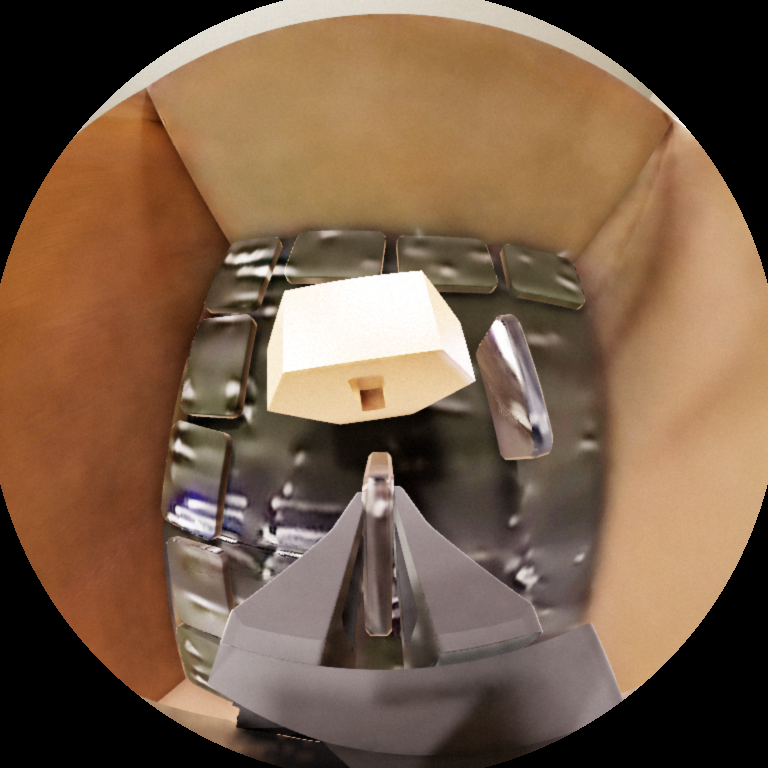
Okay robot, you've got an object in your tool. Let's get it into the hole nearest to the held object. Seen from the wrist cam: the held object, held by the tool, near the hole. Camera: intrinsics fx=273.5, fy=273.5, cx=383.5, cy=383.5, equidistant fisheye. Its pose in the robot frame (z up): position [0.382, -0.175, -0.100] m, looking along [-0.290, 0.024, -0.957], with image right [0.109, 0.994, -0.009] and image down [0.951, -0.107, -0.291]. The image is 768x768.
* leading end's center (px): (379, 460)
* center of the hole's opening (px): (370, 397)
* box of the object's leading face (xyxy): [365, 450, 391, 476]
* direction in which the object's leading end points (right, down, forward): [0.00, -1.00, 0.05]
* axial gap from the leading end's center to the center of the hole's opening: 30.5 mm
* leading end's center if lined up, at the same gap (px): (379, 460)
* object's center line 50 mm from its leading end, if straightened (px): (394, 562)
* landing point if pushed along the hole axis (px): (370, 397)
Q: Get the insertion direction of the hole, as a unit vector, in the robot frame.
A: [-1.00, -0.04, 0.00]
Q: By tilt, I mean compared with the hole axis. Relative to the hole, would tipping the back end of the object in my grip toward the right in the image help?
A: Yes
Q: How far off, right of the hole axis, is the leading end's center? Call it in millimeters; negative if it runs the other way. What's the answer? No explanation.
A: -0.2
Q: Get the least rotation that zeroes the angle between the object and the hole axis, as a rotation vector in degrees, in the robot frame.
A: [0, -14, 8]
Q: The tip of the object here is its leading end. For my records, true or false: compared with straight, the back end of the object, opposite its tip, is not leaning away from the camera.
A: False
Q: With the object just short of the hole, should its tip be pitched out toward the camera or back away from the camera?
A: Back away from the camera
